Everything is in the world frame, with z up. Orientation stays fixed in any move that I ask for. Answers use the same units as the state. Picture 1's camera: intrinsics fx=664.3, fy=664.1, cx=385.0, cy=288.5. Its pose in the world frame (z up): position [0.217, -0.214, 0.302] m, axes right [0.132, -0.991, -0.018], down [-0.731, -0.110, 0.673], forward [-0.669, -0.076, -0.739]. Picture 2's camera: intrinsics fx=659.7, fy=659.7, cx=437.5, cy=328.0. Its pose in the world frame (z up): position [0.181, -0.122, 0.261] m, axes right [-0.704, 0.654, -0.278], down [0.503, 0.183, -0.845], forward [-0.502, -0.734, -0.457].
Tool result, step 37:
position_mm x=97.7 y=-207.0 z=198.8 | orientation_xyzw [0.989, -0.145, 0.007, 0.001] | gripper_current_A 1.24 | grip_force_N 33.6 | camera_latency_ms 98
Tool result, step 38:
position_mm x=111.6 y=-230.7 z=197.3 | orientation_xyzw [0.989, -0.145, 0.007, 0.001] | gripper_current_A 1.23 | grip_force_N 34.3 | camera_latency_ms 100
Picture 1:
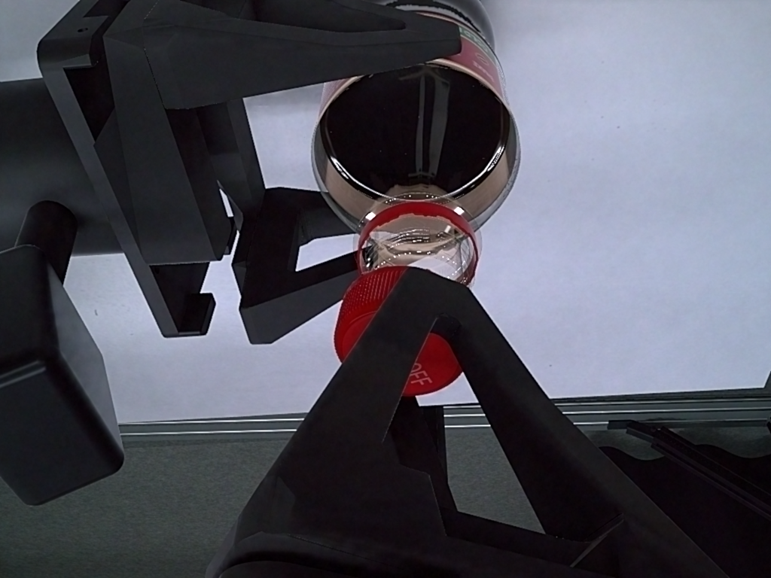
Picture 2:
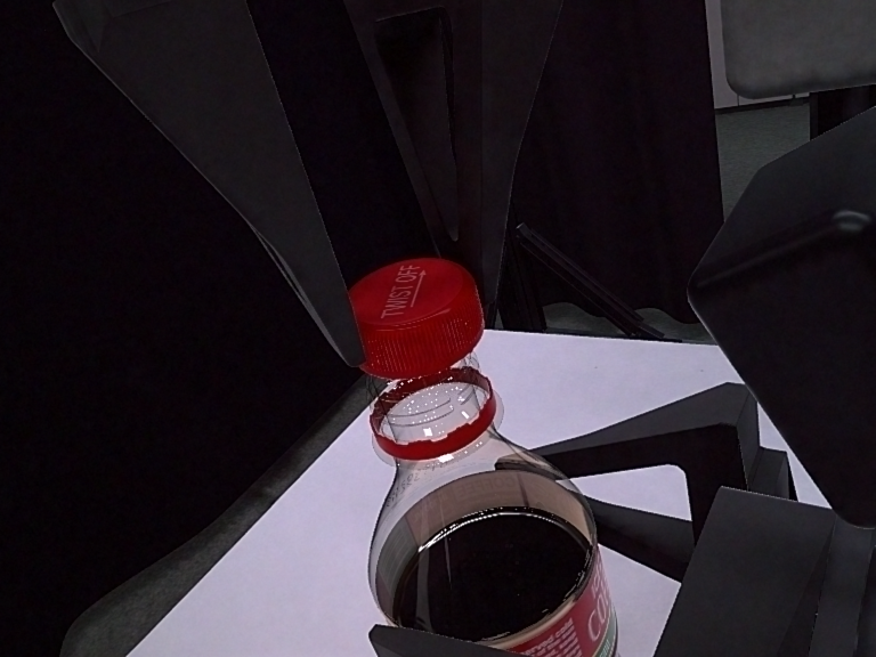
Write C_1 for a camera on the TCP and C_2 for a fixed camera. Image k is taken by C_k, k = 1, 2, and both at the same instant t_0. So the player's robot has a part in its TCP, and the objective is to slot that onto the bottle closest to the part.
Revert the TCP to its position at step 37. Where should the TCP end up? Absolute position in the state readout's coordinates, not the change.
x=97.7 y=-207.0 z=198.8

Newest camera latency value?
100 ms

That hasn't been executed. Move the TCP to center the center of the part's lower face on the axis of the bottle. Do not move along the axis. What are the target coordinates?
x=112.7 y=-233.4 z=197.3

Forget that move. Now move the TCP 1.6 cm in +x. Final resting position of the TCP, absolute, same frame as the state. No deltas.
x=127.6 y=-230.7 z=197.3
